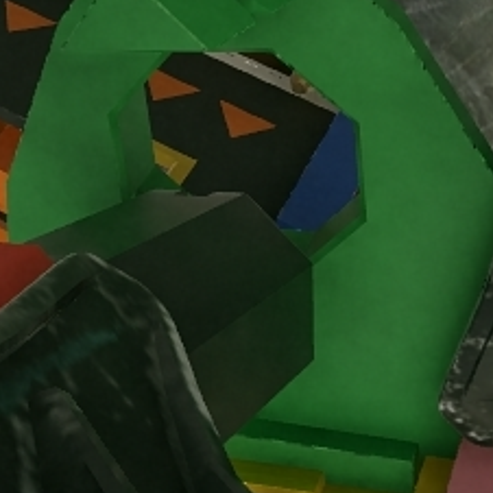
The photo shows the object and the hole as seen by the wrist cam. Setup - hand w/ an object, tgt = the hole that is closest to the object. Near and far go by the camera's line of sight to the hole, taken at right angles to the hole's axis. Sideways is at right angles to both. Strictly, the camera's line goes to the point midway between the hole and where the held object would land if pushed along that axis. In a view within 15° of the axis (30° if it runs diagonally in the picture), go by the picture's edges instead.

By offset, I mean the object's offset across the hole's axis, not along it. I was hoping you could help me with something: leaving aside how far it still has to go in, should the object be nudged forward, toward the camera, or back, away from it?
forward

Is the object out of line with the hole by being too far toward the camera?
No

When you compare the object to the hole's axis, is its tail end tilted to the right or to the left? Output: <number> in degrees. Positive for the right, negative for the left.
-10.8

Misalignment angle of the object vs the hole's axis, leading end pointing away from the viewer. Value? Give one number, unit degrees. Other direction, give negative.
15.7

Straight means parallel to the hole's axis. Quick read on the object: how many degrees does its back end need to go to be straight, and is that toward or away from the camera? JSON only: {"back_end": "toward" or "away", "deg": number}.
{"back_end": "away", "deg": 15.7}

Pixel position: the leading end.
[209, 297]

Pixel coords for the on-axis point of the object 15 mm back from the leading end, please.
[178, 316]

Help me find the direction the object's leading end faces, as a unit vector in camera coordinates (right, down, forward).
[0.52, -0.13, 0.85]

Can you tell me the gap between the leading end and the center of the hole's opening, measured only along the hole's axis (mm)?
13 mm

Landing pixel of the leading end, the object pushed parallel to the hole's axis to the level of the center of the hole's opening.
[230, 262]
